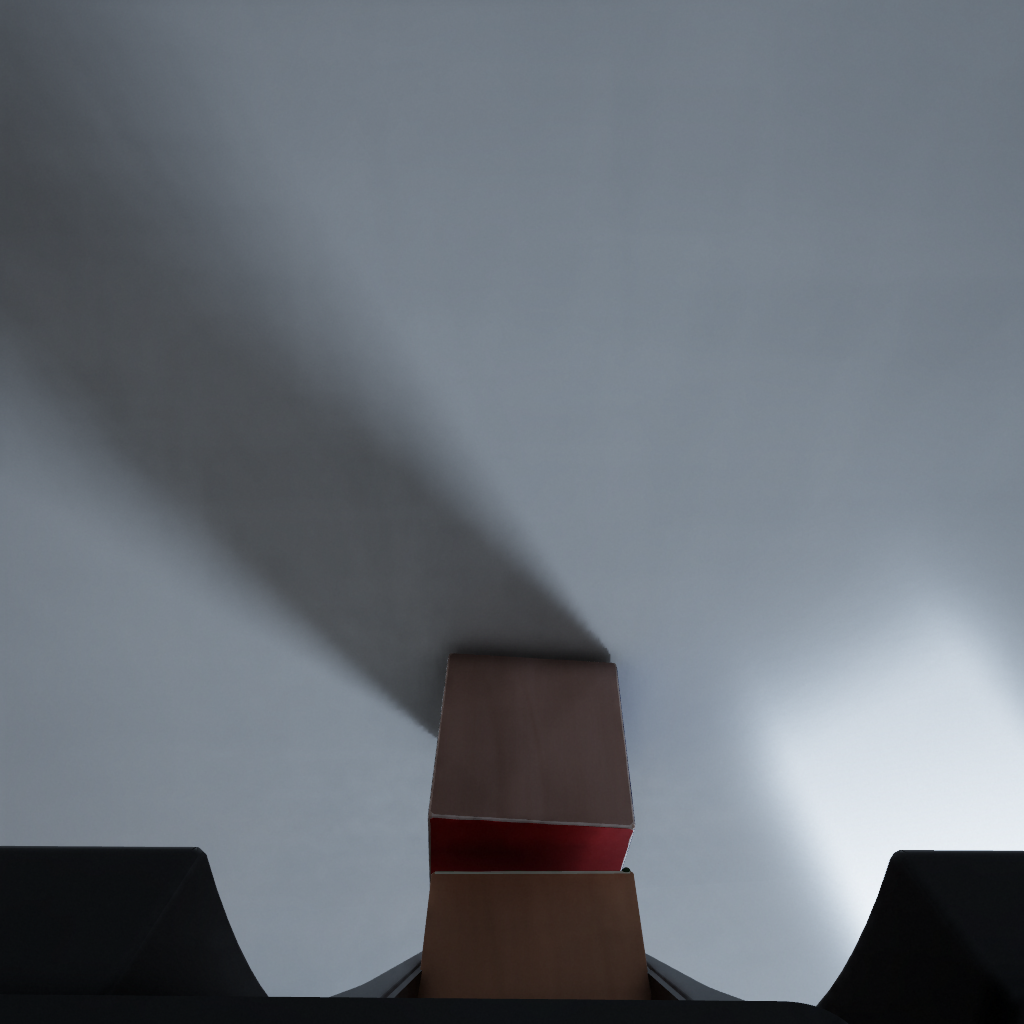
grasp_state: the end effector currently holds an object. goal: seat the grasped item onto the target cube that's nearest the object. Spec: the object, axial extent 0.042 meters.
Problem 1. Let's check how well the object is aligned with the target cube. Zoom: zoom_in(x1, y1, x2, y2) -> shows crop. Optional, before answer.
zoom_in(340, 674, 690, 1024)
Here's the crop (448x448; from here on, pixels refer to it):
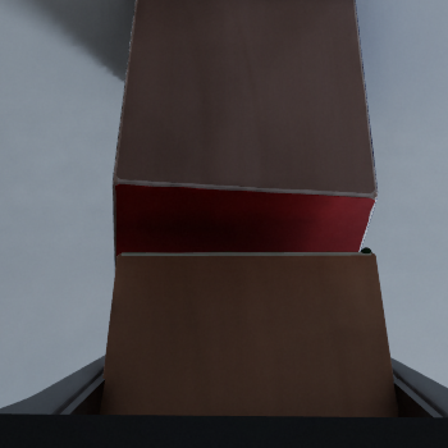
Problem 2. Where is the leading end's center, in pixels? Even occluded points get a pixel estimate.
[247, 320]
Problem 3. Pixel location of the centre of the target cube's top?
[236, 254]
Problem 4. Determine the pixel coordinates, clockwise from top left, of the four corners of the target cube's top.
[110, 181], [380, 196], [342, 315], [114, 303]
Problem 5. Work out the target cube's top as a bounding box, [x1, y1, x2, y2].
[110, 181, 380, 315]
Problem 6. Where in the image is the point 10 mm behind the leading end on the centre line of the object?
[248, 386]
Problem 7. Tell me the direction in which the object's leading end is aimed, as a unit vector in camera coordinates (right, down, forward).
[0.01, -0.50, 0.87]
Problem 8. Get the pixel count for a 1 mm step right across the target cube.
6.1
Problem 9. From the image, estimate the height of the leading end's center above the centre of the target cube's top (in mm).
7.6 mm
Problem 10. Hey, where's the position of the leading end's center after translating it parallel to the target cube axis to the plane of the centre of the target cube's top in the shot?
[247, 271]
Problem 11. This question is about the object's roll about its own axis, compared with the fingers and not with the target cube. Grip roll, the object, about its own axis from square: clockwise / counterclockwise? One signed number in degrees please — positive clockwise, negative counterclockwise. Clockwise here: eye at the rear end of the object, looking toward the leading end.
-0.7
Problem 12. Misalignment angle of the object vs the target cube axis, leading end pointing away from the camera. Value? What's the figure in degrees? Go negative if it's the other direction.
+7.5
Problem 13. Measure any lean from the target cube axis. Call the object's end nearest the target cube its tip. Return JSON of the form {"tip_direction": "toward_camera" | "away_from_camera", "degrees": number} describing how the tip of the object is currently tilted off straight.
{"tip_direction": "away_from_camera", "degrees": 7.5}
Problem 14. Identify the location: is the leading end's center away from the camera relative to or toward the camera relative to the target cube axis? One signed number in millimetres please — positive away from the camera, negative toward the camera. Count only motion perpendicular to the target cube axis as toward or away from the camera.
+5.8
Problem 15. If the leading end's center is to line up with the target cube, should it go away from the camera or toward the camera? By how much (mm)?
Toward, 5.8 mm
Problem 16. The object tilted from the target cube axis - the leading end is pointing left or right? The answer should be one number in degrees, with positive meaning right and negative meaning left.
-0.9
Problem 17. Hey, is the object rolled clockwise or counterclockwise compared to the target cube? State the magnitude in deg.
Counterclockwise, 4.8°
